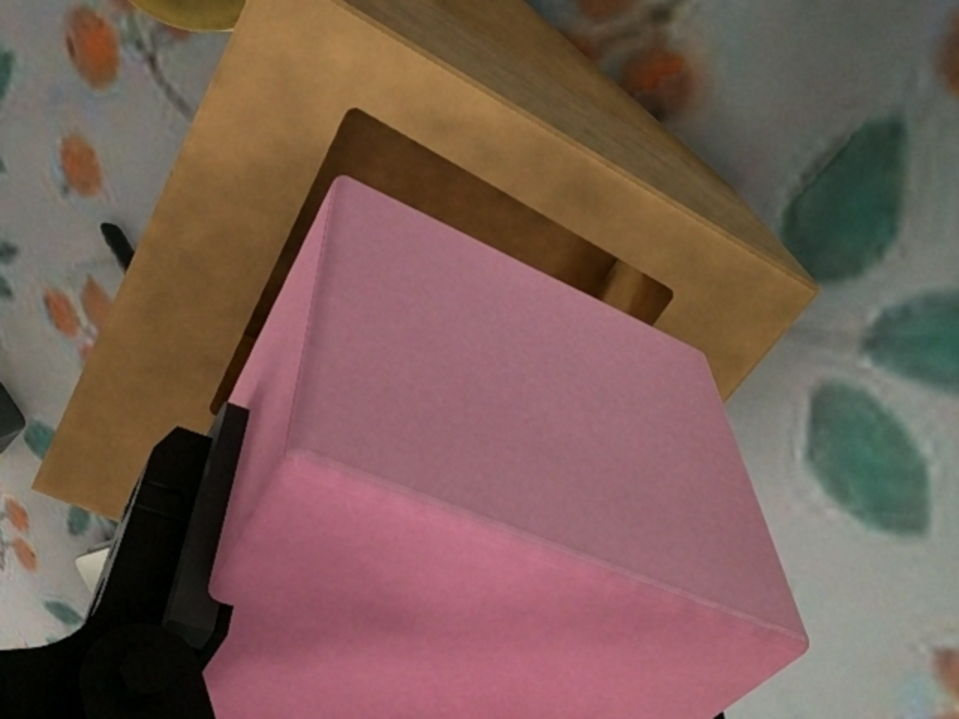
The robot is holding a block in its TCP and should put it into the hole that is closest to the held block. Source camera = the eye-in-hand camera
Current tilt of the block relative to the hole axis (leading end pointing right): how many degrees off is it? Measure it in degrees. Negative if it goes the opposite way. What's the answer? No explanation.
1

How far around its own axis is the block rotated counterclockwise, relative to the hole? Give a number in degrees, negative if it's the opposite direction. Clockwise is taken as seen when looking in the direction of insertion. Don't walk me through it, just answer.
1

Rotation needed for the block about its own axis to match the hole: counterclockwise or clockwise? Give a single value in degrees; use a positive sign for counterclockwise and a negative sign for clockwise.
-1

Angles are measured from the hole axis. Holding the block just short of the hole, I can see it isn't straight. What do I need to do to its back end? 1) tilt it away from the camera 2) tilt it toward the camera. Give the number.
2

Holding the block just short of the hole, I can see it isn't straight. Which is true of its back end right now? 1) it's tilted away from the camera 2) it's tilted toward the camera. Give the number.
1

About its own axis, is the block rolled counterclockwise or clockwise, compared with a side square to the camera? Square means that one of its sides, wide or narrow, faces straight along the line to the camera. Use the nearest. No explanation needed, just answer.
clockwise
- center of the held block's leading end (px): x=440, y=404
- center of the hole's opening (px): x=434, y=351
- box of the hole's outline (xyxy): [194, 105, 685, 537]
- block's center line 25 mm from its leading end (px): x=439, y=510
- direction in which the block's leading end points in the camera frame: [-0.03, -0.65, 0.76]
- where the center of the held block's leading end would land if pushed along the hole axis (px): x=439, y=350
